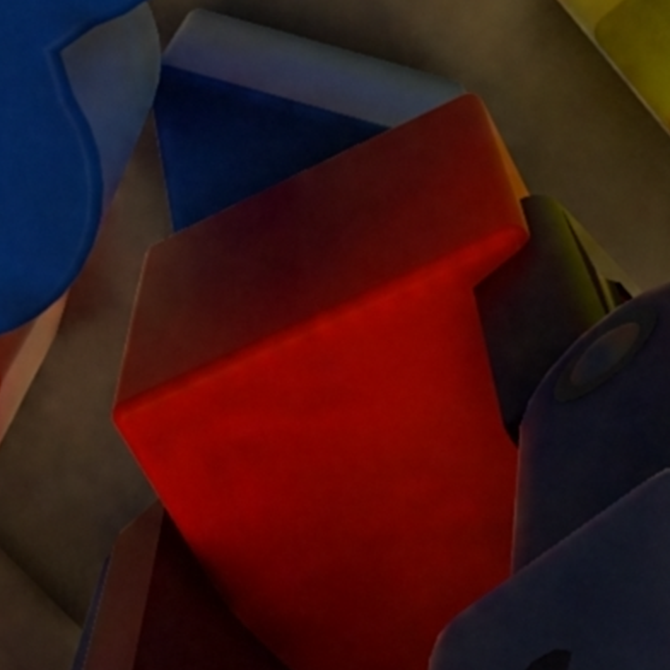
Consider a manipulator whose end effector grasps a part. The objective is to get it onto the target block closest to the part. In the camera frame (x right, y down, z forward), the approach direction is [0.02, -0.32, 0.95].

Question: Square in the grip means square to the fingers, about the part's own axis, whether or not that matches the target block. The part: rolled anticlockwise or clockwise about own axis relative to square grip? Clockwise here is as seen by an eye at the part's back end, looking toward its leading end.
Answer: Clockwise

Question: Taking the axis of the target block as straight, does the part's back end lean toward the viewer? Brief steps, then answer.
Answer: Leading end at (391, 328)
30 mm back along its center line: (400, 475)
If it were straight, that would be at (401, 463)
The difference has a component of 12.0 px away from the viewer
At about 14.24 px/mm, that's 12.0 / 14.24 = 0.8 mm
Its back end leans asin(0.8 / 30) = 2° that way, so its leading end points toward the viewer
So: No

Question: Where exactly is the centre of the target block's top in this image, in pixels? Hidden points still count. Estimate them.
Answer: (349, 284)

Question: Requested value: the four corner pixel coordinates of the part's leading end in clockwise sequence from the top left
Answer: (142, 247), (474, 81), (634, 408), (316, 554)

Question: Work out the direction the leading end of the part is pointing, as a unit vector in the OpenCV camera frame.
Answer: [0.02, -0.34, 0.94]

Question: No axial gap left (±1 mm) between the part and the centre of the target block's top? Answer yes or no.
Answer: No

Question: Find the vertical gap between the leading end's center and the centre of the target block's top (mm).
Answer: 13.3 mm

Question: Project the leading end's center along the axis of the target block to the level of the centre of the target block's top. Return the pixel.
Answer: (387, 284)
